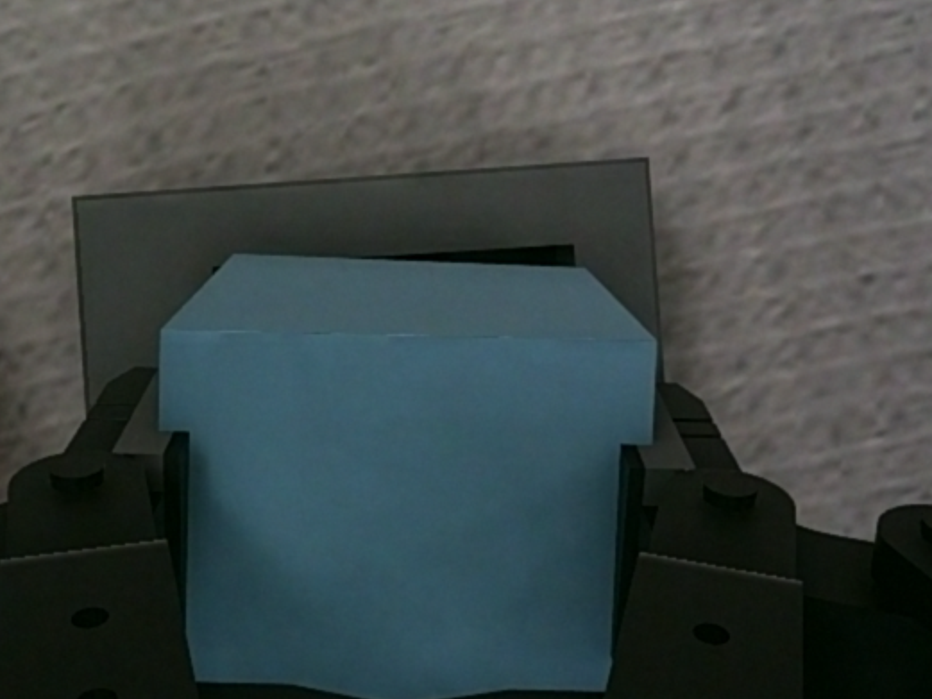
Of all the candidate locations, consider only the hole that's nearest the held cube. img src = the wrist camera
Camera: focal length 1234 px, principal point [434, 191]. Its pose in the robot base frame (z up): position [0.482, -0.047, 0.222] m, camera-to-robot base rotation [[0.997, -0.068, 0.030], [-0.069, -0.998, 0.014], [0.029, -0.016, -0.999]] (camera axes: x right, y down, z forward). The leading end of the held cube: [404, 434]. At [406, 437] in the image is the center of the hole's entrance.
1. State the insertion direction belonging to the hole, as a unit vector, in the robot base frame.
[0.00, 0.00, -1.00]
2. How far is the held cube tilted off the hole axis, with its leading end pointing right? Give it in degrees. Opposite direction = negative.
+1
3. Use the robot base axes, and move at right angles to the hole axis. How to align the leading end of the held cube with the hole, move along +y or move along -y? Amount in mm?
-y, 1.3 mm
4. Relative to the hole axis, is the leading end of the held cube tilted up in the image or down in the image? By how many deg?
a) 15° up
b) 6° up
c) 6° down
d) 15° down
b
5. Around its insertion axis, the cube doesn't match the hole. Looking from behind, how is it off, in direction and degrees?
Clockwise by 6°
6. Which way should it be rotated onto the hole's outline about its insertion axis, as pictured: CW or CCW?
CCW
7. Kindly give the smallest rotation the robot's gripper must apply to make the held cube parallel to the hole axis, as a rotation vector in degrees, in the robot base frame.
[-6, 1, 0]
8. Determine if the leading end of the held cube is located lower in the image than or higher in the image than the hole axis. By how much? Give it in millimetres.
higher, 1.3 mm
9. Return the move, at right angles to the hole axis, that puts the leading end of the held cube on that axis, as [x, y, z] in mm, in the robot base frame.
[0.2, -1.3, 0.0]
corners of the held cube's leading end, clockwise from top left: [232, 253], [585, 265], [569, 609], [224, 600]
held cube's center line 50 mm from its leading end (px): [401, 571]
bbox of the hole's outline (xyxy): [211, 241, 600, 636]
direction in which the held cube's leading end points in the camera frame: [-0.02, -0.08, 1.00]
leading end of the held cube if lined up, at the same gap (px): [406, 443]
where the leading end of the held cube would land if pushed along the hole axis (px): [403, 428]
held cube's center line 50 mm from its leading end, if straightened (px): [406, 523]
